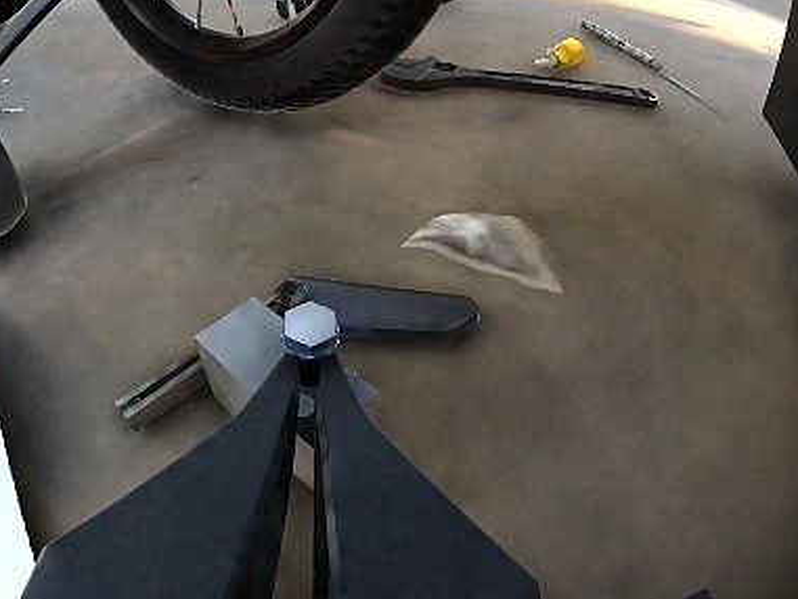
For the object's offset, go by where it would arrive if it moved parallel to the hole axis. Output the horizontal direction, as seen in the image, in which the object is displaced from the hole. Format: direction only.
right

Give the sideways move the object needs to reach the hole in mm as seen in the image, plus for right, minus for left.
-2.2 mm

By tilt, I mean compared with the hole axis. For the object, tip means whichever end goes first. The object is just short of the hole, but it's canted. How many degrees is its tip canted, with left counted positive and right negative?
+2°

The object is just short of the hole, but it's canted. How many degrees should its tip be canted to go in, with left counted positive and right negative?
-2°

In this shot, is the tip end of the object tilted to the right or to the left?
It's tilted to the left.

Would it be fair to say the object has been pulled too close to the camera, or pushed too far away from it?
pushed

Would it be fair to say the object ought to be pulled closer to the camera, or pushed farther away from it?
pulled
